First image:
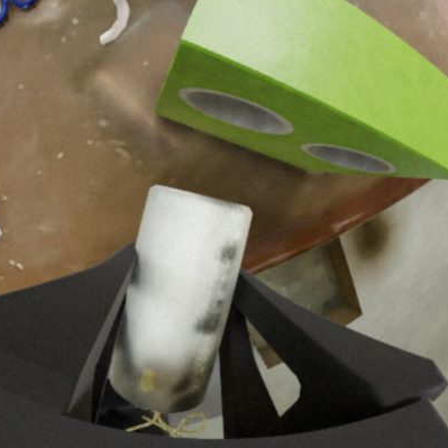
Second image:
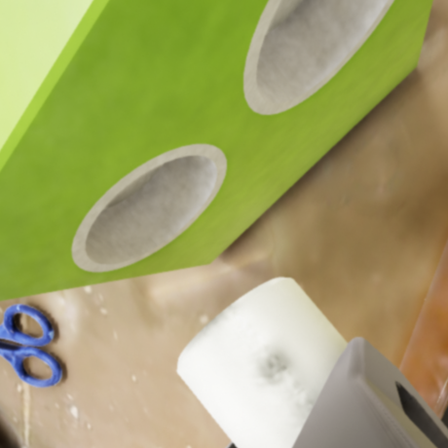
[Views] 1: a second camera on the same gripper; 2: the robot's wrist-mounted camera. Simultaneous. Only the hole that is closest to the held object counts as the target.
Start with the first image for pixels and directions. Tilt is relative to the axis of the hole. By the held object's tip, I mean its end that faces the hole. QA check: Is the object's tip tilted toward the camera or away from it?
The tip is tilted 6° away from the camera.
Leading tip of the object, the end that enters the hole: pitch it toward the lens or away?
Toward the lens
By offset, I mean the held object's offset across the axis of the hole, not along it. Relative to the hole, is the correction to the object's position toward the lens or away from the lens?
Away from the lens
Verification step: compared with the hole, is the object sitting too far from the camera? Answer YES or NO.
NO
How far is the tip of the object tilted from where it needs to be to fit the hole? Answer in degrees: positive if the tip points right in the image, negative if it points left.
-5°
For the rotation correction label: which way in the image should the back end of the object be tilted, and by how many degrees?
Left, 5°
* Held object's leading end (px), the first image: [202, 197]
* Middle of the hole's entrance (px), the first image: [235, 113]
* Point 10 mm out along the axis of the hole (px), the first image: [225, 141]
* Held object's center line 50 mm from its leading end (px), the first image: [168, 336]
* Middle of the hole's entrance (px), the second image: [156, 214]
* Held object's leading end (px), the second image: [233, 322]
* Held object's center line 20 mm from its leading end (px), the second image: [288, 388]
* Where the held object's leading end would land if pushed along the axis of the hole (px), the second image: [150, 219]
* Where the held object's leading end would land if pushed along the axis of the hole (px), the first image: [230, 111]
